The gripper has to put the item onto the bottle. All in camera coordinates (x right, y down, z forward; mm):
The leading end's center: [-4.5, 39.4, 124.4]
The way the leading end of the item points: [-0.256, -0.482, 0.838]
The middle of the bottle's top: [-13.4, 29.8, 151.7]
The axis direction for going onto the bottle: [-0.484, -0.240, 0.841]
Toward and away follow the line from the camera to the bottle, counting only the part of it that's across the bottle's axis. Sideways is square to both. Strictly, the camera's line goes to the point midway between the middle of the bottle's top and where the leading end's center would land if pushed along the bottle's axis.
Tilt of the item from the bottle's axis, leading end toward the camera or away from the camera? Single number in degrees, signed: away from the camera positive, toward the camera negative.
-3
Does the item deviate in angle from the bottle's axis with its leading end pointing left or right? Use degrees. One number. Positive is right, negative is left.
19
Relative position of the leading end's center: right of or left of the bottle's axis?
Left
